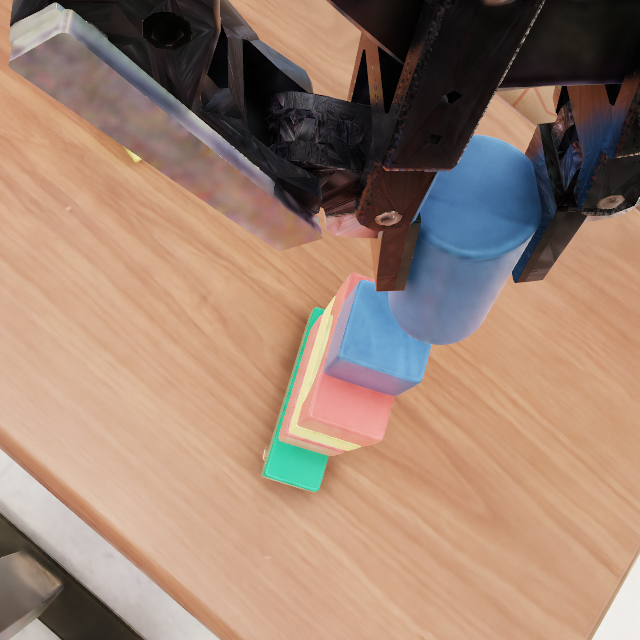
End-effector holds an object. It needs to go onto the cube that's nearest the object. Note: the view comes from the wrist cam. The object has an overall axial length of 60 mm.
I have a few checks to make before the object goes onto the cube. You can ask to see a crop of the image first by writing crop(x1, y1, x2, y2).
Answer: crop(220, 100, 610, 490)
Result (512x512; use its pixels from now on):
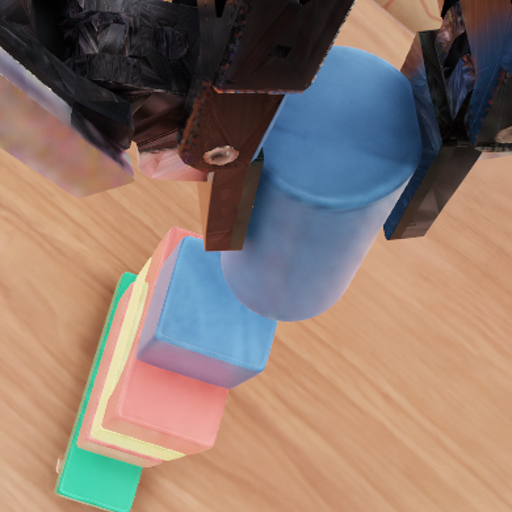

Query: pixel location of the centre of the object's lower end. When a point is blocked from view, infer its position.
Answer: (286, 259)

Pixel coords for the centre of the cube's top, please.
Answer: (225, 301)

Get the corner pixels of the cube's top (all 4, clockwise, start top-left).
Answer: (184, 231), (292, 267), (266, 374), (154, 337)

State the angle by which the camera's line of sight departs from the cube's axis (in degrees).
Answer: 22

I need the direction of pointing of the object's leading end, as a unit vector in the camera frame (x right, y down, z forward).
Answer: [0.03, 0.33, 0.94]

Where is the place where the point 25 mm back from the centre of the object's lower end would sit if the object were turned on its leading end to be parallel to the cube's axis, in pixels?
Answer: (329, 223)

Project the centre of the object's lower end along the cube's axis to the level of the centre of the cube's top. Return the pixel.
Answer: (249, 290)

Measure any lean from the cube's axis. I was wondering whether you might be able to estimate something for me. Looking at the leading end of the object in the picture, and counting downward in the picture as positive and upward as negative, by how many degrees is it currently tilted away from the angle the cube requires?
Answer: +4°

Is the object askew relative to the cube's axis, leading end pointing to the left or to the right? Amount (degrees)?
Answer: 12° right

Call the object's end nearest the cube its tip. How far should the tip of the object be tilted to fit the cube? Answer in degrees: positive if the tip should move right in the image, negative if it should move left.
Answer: -12°

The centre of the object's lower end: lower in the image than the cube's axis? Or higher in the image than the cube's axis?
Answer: Higher

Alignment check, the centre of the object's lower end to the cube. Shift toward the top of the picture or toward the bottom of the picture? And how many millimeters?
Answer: 3.3 mm down
